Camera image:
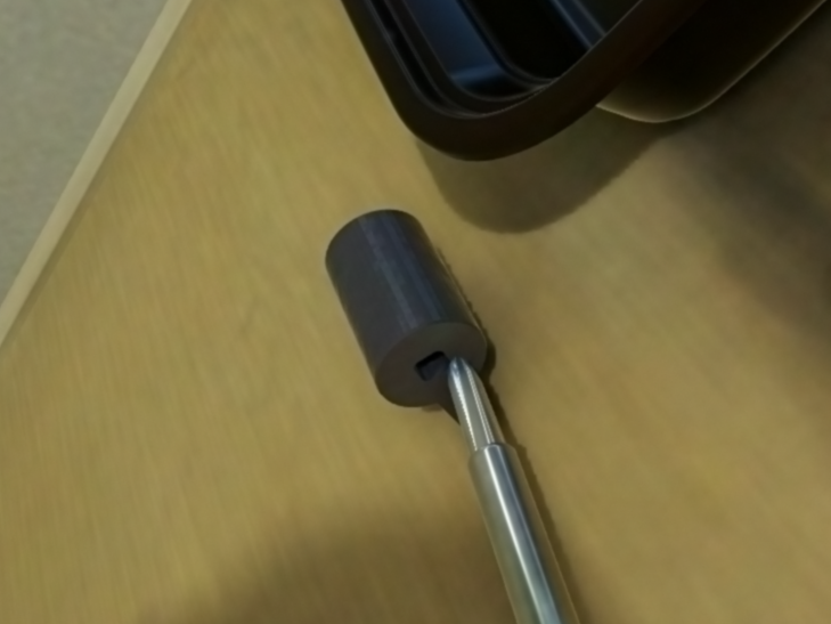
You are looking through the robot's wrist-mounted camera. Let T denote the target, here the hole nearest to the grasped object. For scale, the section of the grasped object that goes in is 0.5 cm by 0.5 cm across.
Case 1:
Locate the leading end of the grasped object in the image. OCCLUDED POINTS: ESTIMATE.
[456, 357]
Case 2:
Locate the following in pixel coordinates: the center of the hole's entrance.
[432, 366]
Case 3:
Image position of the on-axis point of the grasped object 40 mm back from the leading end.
[526, 562]
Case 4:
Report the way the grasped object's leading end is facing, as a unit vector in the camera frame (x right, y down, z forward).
[-0.27, -0.65, 0.71]
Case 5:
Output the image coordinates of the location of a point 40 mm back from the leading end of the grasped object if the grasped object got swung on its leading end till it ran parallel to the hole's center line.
[557, 553]
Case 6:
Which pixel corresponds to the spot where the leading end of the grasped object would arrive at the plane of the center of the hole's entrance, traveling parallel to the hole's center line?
[450, 346]
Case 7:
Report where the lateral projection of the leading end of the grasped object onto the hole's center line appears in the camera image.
[437, 376]
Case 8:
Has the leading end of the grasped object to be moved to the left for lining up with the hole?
Yes
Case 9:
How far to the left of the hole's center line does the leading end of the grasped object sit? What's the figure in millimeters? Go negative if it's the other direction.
-4.2
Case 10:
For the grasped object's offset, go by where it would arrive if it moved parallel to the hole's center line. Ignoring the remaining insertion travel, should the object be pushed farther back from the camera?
Yes.
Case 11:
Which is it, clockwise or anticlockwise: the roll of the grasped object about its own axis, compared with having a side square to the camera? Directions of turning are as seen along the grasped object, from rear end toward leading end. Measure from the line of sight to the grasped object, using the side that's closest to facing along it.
Anticlockwise
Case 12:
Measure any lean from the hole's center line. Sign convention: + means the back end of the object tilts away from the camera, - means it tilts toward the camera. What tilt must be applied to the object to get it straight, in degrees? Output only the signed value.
+2
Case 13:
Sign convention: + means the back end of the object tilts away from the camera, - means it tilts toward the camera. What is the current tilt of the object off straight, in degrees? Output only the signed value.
-2
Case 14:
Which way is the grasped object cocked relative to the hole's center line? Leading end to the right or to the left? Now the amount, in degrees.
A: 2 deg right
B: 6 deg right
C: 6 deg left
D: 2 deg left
B
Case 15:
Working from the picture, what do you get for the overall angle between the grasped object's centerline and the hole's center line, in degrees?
7 deg
